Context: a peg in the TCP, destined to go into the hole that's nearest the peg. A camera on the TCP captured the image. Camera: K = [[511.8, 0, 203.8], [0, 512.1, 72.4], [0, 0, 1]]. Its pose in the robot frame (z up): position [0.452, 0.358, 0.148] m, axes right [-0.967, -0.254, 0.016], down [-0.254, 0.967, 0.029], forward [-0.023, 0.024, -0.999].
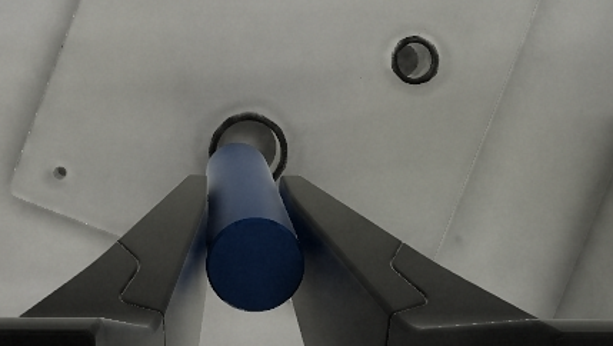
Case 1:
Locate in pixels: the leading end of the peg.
(237, 172)
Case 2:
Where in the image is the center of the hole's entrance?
(248, 152)
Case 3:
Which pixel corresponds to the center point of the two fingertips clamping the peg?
(238, 198)
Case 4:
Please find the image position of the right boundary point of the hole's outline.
(281, 152)
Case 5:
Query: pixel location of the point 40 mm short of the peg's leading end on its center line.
(250, 241)
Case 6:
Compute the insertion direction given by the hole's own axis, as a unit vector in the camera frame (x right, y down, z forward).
[-0.02, -0.03, 1.00]
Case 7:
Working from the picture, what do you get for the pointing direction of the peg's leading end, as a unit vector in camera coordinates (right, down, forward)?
[0.01, -0.11, 0.99]
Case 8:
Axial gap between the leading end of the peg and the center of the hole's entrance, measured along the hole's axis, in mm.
Can't tell exactly when looking along the axis: about 0 to 8 mm. A look from the side would settle it.
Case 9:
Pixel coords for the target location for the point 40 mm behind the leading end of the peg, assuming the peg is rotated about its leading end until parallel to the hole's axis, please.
(255, 224)
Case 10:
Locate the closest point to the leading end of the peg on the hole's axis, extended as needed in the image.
(250, 156)
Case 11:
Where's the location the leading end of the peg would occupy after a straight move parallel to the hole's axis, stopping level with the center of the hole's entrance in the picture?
(235, 168)
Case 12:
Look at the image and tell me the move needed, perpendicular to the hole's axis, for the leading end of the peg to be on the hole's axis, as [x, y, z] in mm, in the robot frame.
[-2.2, -4.8, 0.0]
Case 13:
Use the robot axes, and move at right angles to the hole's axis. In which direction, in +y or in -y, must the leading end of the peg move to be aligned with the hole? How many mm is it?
-y, 5 mm
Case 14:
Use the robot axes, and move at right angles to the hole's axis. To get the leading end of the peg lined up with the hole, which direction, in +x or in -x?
-x
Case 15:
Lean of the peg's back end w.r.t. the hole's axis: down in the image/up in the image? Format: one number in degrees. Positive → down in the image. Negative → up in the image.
4
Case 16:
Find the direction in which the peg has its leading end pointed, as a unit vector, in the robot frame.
[0.00, -0.08, -1.00]
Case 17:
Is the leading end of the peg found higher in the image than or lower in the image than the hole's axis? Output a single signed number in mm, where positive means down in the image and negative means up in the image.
4
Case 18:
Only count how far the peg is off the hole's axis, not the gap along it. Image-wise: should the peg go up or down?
Up
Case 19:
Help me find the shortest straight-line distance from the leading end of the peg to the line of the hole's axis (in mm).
5 mm
